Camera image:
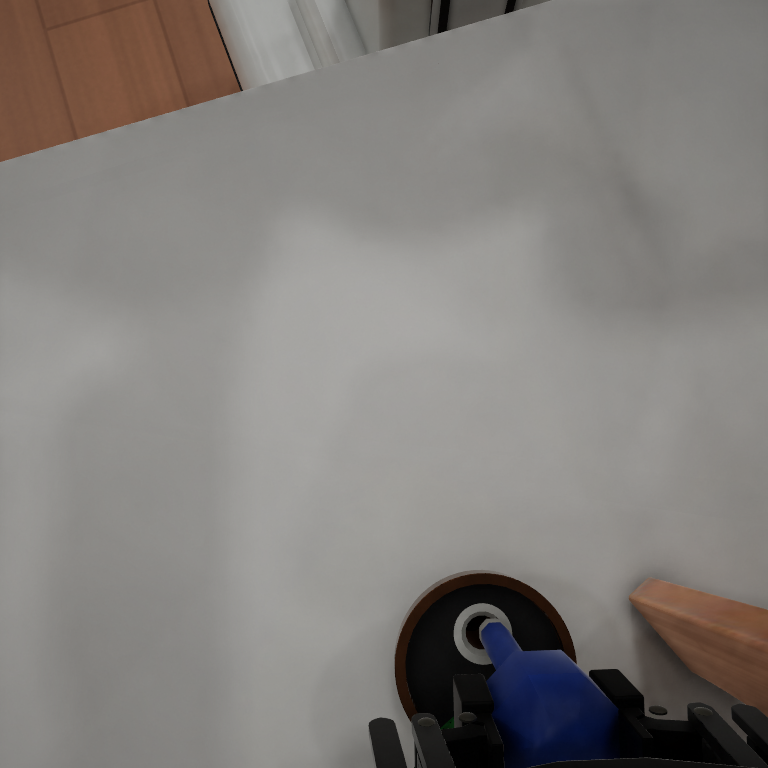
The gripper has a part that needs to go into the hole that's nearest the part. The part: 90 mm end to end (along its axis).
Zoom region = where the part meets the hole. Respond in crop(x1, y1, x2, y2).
crop(430, 570, 540, 680)
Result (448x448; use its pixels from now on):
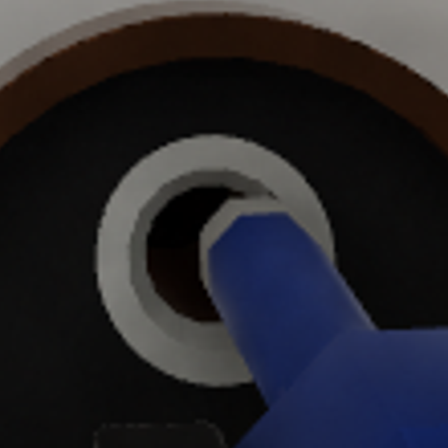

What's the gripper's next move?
Swing the part's back end 2 deg left and 7 deg toward the top of the picture, pivoting on its leading end. Move the part 2.9 mm left and 1.7 mm toward the bottom of the picture. Then guide it straight in.

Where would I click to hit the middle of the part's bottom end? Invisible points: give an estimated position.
[249, 244]

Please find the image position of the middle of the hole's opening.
[215, 259]

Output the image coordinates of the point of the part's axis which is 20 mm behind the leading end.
[296, 322]

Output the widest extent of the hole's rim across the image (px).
171 px

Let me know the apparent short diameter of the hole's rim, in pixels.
161 px

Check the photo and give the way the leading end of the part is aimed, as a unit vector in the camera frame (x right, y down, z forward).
[-0.04, 0.04, 1.00]

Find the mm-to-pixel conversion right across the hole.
10.9

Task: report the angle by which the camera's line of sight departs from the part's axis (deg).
21 deg

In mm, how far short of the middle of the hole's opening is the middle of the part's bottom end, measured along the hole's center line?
Unclear from nearly end-on: roughly 0 to 19 mm. A look from the side would help.

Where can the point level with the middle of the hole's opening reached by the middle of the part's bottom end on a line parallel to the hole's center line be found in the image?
[246, 240]

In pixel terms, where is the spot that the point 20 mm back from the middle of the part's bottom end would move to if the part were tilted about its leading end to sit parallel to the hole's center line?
[285, 293]
